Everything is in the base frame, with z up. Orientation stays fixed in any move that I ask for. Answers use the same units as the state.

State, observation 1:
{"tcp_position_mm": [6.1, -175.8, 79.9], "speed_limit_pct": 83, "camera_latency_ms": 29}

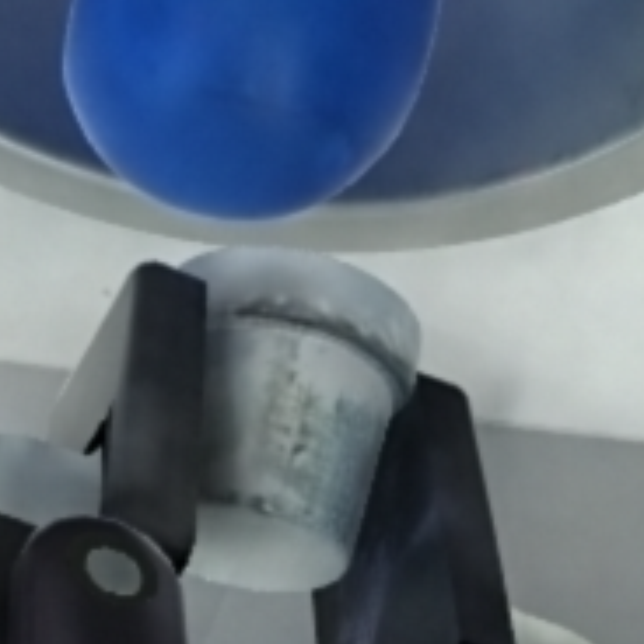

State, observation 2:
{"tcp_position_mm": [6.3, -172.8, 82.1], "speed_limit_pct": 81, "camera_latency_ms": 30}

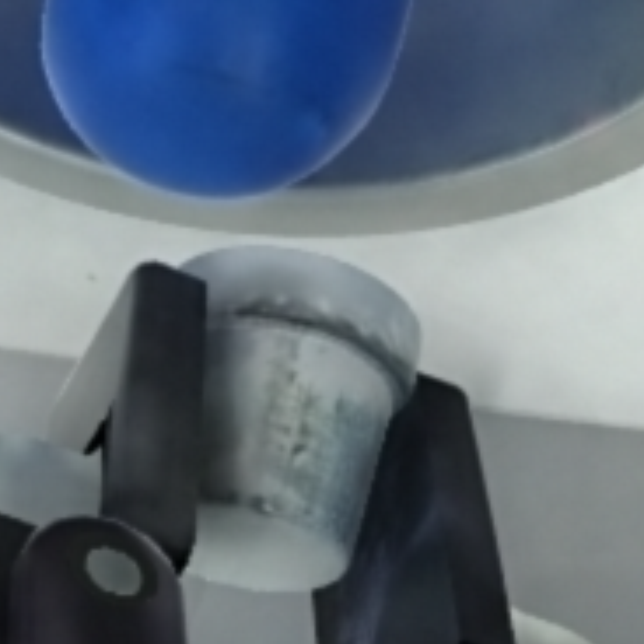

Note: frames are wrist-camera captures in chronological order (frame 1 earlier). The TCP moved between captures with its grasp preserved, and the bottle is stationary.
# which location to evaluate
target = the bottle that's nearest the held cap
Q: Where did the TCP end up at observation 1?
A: [6.1, -175.8, 79.9]

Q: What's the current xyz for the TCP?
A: [6.3, -172.8, 82.1]

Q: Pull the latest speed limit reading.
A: 81%
